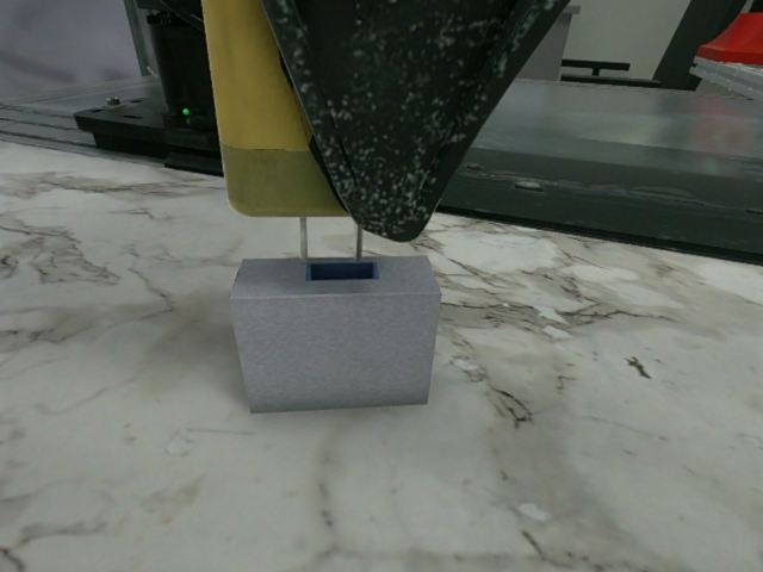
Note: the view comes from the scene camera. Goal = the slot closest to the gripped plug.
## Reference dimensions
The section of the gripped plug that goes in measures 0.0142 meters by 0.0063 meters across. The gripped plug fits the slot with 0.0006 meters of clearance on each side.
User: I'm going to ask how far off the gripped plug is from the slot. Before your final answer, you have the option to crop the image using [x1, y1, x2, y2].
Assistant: [250, 150, 400, 300]
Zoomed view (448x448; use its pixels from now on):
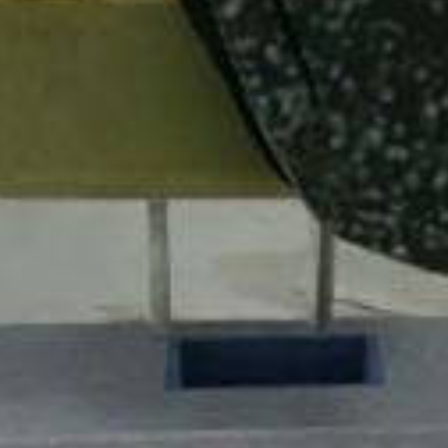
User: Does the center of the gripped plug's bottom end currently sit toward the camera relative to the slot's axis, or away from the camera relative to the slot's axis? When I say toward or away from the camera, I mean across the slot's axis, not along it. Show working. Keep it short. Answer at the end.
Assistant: Leading end at (240, 331), slot at (273, 361)
Gap along the axis ≈ 1.6 mm
Pushed straight in, it lands at (241, 347)
Its miss has a component of 14.6 px away from the camera
Scale that way ≈ 6.28 px/mm
Offset = 14.6 / 6.28 = 2.3 mm
Final answer: Away
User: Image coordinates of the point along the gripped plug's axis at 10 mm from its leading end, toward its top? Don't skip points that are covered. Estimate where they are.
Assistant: (241, 217)
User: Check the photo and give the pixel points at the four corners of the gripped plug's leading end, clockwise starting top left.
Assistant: (151, 317), (322, 313), (331, 344), (152, 349)
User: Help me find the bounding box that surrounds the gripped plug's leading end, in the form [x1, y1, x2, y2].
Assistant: [151, 313, 331, 349]
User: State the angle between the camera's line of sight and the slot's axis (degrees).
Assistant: 59
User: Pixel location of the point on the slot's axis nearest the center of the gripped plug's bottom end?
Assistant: (273, 344)
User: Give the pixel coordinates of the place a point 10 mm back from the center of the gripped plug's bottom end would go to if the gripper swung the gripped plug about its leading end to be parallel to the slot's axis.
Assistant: (236, 218)
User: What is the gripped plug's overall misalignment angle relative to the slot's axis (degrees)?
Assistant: 2
